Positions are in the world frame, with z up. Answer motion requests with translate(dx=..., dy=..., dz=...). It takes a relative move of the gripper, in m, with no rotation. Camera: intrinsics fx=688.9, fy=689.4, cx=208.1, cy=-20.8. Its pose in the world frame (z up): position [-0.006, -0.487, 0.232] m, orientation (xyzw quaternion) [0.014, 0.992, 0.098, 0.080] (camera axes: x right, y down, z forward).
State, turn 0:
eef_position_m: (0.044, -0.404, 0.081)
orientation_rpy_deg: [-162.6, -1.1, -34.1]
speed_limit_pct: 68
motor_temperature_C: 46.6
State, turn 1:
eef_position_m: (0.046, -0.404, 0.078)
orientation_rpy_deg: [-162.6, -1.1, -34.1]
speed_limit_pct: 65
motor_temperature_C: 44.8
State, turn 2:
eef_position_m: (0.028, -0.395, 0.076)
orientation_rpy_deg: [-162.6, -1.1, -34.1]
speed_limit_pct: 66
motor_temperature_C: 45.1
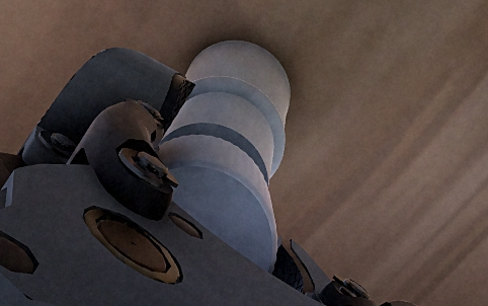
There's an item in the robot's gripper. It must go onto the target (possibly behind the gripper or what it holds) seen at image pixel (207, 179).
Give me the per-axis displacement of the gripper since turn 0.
(-0.016, 0.009, -0.005)

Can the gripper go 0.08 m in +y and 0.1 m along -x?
translate(dx=-0.100, dy=0.080, dz=0.000)

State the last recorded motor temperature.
45.1 C
